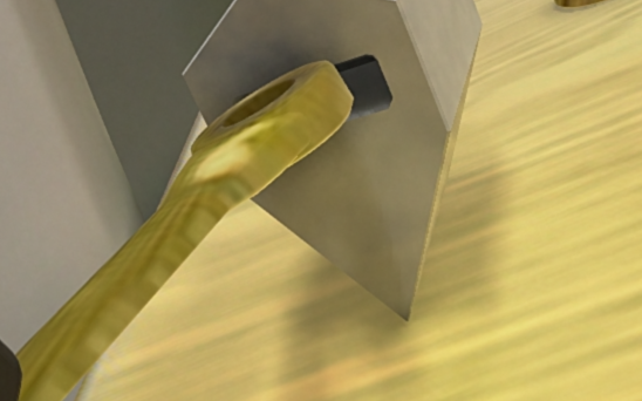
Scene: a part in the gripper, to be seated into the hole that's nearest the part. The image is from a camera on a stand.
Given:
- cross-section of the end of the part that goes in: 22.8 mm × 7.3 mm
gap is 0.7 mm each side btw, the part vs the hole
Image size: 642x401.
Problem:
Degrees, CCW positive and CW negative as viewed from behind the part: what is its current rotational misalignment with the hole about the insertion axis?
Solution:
9.0°
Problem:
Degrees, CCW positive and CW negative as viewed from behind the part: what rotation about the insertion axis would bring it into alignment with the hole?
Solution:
-9.0°
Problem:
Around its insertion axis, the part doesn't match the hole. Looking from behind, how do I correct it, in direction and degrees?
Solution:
Clockwise by 9.0°
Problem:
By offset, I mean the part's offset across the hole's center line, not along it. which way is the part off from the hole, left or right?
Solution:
left
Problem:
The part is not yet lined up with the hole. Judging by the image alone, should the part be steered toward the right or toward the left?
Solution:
Toward the right
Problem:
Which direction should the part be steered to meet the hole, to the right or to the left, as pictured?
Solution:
It should be steered to the right.
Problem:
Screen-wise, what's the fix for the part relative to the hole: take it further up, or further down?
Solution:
Take it further down on the screen.
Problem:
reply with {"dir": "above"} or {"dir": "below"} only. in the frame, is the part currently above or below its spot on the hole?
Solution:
{"dir": "above"}
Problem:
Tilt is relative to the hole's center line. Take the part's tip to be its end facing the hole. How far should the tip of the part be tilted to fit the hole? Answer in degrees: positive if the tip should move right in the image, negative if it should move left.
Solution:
-7.0°
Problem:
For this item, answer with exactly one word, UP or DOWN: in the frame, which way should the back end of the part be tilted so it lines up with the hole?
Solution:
UP
